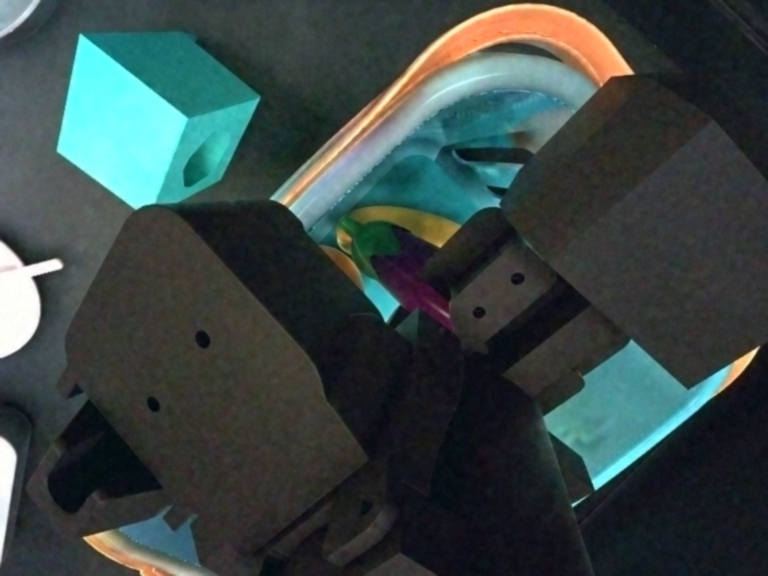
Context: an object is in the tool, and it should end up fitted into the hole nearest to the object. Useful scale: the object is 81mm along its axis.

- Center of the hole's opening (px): [206, 158]
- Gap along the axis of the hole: 60 mm
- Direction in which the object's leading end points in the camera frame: [-0.81, -0.57, -0.12]
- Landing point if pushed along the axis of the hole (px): [229, 131]
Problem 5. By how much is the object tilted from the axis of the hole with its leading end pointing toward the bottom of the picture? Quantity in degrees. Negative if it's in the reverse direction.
+3
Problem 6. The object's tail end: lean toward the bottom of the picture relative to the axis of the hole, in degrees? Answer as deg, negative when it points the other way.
-3
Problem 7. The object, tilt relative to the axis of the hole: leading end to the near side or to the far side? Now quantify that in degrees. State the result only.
Far side, 1°
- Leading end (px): [341, 220]
